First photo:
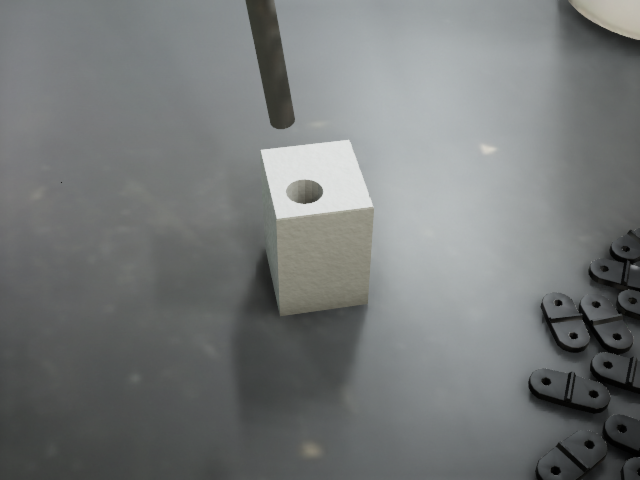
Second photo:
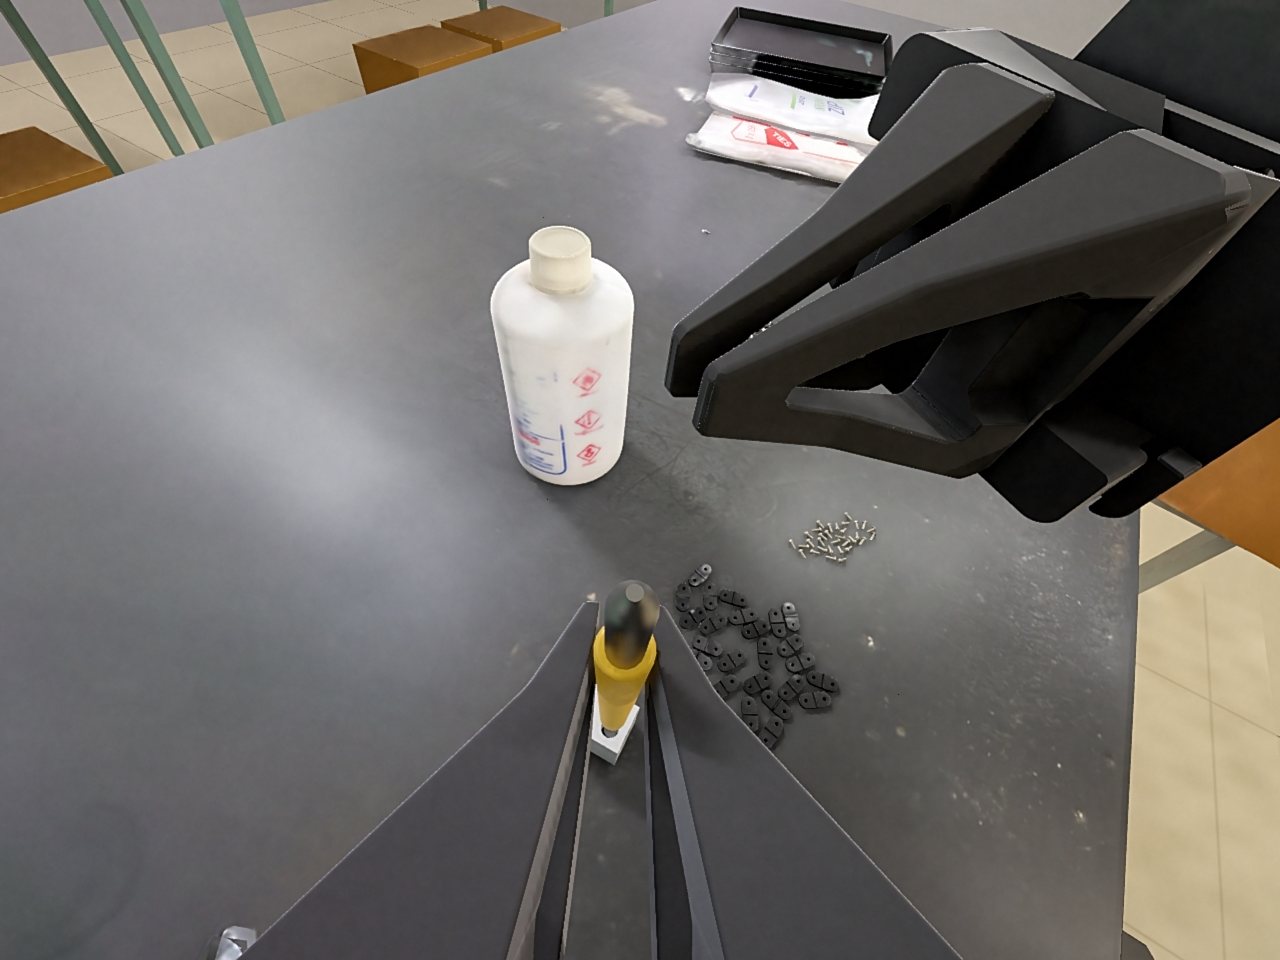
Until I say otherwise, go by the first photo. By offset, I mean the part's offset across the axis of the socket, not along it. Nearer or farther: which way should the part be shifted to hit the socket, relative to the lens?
Farther
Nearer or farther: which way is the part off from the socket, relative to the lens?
Nearer
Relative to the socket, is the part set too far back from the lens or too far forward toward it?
Too far forward toward the lens, 3.5 mm.
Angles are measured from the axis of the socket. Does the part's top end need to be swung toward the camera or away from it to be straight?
The top end needs to be swung away from the camera.
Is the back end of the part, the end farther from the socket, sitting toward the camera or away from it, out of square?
Toward the camera
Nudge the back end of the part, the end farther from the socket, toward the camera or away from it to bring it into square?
Away from it
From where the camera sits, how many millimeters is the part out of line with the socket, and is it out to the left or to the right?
5.6 mm, to the left
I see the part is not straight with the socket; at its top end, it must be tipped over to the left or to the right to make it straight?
It must be tipped to the right.
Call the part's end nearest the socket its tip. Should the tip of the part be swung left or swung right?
It should be swung left.
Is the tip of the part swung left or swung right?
It's swung right.
